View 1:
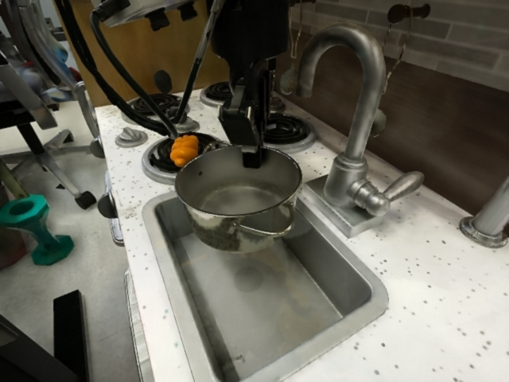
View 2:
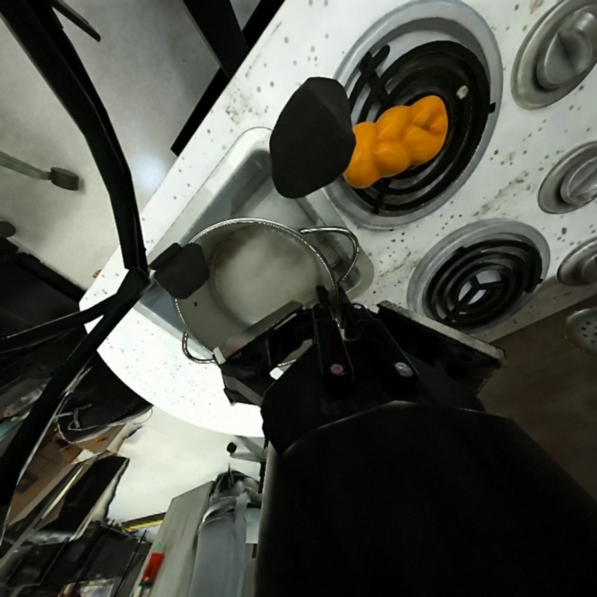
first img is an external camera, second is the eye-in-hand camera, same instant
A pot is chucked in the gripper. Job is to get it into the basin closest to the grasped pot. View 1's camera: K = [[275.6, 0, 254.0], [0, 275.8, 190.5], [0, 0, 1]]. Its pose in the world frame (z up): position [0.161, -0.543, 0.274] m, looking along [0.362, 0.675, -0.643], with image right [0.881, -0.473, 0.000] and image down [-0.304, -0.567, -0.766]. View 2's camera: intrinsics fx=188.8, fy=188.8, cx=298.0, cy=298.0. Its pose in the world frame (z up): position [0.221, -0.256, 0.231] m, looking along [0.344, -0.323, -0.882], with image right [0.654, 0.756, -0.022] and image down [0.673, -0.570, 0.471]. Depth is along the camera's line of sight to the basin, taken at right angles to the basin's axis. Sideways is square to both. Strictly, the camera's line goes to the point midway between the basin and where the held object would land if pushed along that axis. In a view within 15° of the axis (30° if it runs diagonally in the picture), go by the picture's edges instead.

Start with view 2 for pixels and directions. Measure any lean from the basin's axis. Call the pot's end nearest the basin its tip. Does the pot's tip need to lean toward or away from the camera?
It needs to lean toward the camera.
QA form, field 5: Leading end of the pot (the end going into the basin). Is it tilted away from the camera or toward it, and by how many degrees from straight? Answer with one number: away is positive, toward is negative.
4°
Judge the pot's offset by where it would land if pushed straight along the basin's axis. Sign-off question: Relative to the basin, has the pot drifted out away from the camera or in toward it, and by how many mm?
In toward the camera, 26.2 mm
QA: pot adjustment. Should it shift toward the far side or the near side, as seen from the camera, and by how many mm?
Far side, 26.2 mm
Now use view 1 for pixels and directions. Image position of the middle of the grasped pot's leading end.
(242, 217)
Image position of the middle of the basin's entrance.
(247, 242)
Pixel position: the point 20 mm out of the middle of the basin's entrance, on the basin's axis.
(247, 230)
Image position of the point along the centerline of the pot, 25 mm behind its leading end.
(241, 201)
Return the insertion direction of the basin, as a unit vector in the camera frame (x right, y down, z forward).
[0.00, 0.77, 0.64]
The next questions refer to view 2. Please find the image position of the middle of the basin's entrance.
(244, 289)
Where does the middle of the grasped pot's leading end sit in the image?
(267, 281)
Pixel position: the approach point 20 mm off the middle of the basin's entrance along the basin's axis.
(238, 297)
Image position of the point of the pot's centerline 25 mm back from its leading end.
(263, 289)
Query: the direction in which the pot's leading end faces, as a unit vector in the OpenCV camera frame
[-0.01, -0.42, 0.91]
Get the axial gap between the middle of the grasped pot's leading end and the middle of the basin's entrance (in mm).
7.0
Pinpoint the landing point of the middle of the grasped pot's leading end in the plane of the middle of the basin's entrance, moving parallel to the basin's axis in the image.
(268, 278)
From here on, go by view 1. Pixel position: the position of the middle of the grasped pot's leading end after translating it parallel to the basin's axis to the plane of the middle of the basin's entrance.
(242, 221)
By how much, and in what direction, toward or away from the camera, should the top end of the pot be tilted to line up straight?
3° toward the camera
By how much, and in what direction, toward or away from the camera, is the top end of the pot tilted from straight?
3° away from the camera
